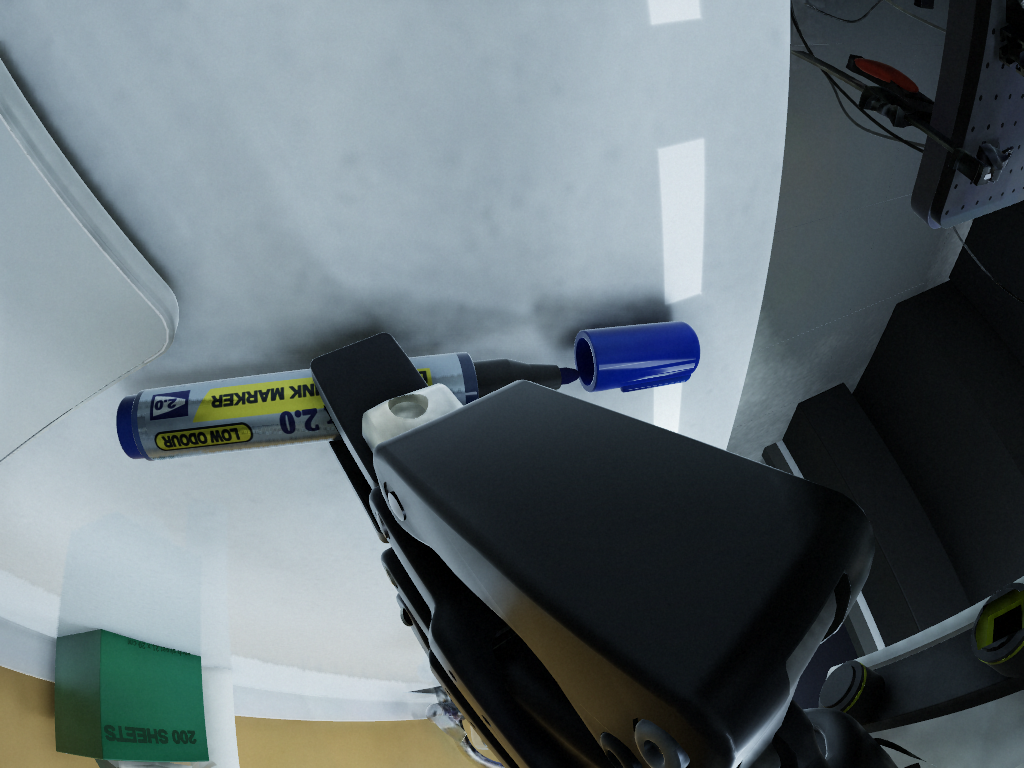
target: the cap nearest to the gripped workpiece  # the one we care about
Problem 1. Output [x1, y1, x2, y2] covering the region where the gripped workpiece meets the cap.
[480, 290, 630, 440]
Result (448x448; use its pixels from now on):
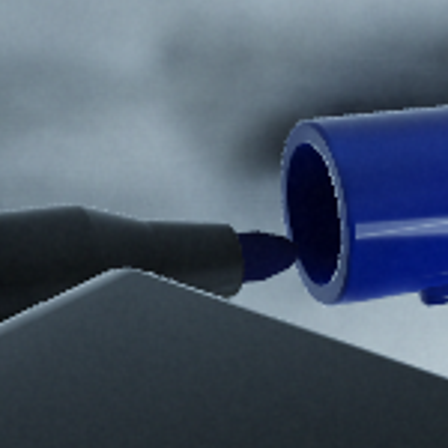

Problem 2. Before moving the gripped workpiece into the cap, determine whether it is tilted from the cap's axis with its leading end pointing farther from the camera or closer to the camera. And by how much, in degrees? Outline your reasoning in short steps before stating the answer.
If it were straight, the gripped workpiece would be seen about 70° from end-on
It's seen about 65° from end-on
Its tail end leans 70 - 65 = 5° closer to the camera, so its leading end points farther from the camera
=> Farther, 5 degrees

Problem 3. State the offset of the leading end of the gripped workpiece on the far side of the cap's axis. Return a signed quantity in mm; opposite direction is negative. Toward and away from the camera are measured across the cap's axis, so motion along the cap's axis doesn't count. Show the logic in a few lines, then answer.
Leading end at [298, 251], cap at [313, 214]
Gap along the axis ≈ 2.7 mm
Pushed straight in, it lands at [325, 247]
Its miss has a component of 7.3 px closer to the camera
Scale that way ≈ 3.77 px/mm
Offset = 7.3 / 3.77 = 1.9 mm
=> -1.9

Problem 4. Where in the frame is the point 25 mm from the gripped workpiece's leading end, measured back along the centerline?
[37, 282]

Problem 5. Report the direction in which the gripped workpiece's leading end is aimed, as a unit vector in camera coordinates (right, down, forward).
[0.95, -0.11, 0.29]

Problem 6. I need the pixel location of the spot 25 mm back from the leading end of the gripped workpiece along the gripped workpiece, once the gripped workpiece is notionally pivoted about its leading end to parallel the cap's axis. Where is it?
[33, 289]
